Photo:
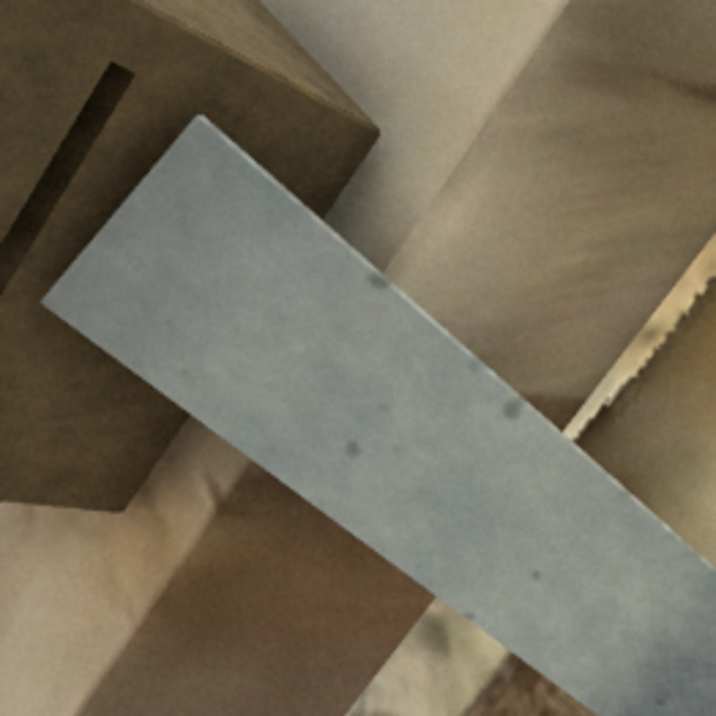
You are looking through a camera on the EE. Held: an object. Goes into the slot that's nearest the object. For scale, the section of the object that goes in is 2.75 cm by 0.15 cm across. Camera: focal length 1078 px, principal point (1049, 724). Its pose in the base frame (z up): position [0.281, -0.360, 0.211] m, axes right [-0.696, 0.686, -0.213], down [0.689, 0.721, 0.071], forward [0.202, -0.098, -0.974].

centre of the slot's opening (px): (53, 182)
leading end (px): (120, 210)
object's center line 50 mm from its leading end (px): (529, 541)
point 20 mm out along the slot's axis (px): (173, 317)
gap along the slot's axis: 3.1 mm
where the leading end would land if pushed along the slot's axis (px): (102, 190)
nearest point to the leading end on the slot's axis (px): (72, 203)
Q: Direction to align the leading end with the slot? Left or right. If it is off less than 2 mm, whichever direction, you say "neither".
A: left
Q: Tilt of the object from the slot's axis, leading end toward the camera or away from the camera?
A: toward
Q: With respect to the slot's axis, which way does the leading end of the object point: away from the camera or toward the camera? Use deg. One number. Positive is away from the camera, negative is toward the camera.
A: -34
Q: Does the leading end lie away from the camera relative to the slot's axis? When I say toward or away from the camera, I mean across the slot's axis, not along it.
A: yes
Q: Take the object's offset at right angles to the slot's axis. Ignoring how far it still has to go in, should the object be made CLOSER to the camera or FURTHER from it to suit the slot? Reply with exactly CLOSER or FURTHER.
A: CLOSER
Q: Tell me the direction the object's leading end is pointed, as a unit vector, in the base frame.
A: [-0.09, -0.81, 0.58]
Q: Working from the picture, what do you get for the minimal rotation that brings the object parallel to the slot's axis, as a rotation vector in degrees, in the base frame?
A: [35, 0, 6]
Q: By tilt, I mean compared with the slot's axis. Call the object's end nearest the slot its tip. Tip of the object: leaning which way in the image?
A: Left
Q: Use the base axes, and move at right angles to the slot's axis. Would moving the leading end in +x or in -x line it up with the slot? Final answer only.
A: +x
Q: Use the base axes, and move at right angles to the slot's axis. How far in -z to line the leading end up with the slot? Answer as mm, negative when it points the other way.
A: -4.1
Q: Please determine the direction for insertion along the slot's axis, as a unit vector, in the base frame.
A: [0.00, -1.00, 0.00]
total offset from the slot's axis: 4.2 mm
